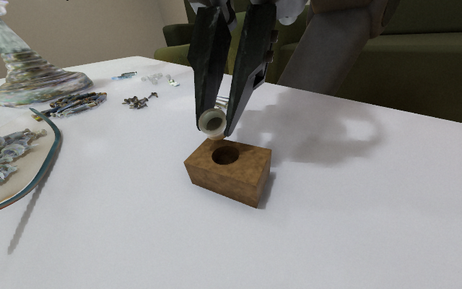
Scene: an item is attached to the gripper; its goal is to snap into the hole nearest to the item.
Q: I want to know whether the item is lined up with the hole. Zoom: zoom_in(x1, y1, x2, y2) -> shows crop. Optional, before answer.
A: zoom_in(170, 100, 270, 200)
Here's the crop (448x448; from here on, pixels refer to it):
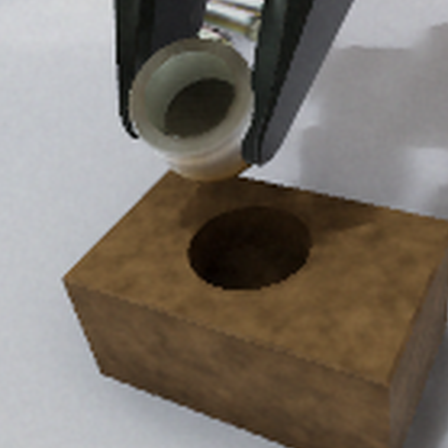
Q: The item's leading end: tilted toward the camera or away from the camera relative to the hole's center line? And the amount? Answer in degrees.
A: away, 32 degrees
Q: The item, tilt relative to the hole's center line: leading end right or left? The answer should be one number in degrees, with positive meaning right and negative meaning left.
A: 12
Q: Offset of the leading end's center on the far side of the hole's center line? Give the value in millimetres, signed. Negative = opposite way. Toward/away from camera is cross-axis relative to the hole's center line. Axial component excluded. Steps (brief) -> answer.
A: Leading end at (217, 134), hole at (249, 245)
Gap along the axis ≈ 11.1 mm
Pushed straight in, it lands at (230, 202)
Its miss has a component of 45.8 px away from the camera
Scale that way ≈ 4.73 px/mm
Offset = 45.8 / 4.73 = 9.7 mm
Answer: 9.7
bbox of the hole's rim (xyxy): [187, 206, 311, 290]
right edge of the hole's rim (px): (310, 234)
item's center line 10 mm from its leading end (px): (193, 100)
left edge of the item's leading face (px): (165, 148)
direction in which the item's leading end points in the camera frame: [0.20, 0.30, 0.93]
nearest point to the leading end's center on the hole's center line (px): (238, 174)
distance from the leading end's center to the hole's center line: 9.8 mm
